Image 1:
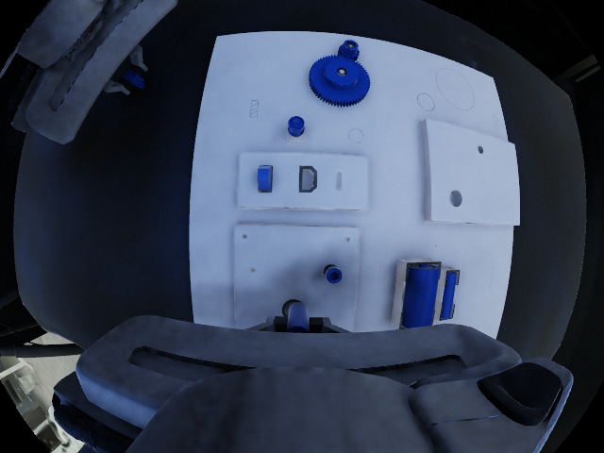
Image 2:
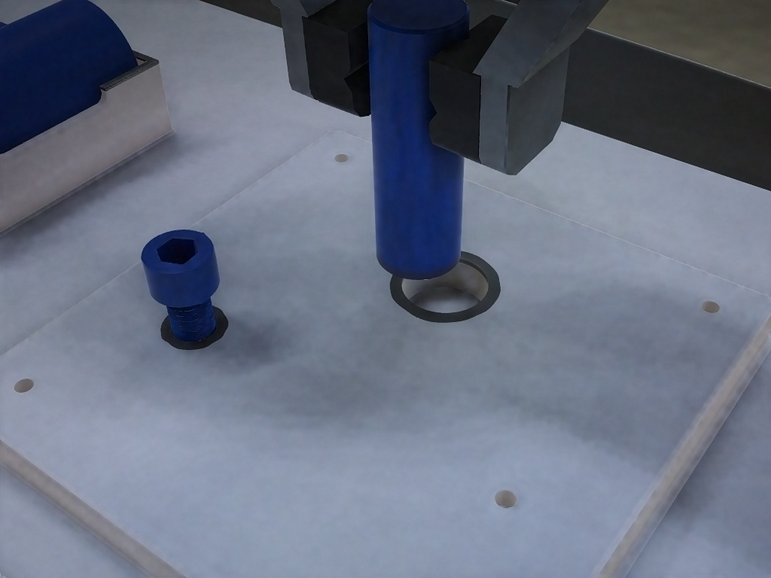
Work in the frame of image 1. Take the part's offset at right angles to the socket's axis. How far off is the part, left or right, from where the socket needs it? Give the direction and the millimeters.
3.7 mm right
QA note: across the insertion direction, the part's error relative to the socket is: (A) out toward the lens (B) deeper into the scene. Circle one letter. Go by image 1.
A
